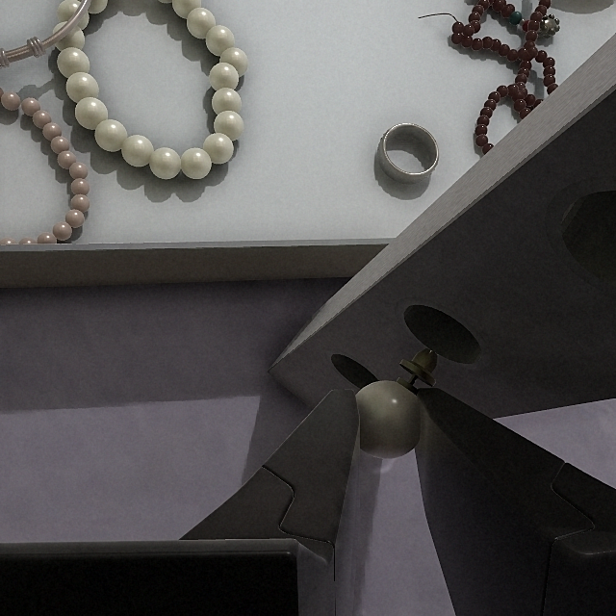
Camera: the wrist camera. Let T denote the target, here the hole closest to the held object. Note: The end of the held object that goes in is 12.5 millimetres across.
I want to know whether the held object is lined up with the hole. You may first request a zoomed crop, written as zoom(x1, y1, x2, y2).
zoom(290, 250, 550, 510)
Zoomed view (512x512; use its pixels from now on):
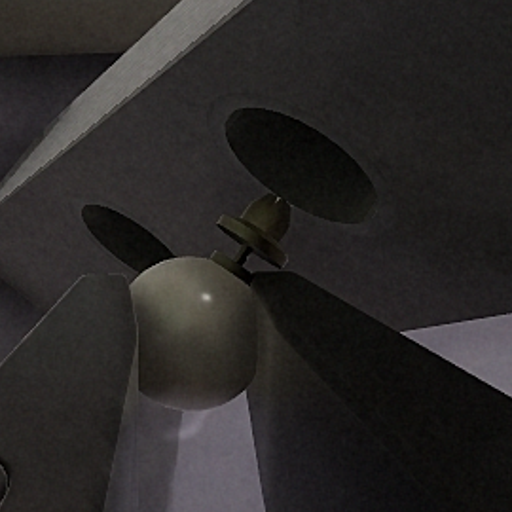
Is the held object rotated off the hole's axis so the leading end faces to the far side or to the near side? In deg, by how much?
Near side, 17 degrees
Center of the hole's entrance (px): (299, 167)
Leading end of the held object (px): (281, 198)
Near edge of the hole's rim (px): (322, 133)
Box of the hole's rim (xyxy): [224, 108, 377, 223]
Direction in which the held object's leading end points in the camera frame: [0.57, -0.81, 0.08]
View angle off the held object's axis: 82 degrees
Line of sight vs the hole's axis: 64 degrees
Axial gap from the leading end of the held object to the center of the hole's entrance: 3.5 mm
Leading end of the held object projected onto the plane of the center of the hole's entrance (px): (302, 168)
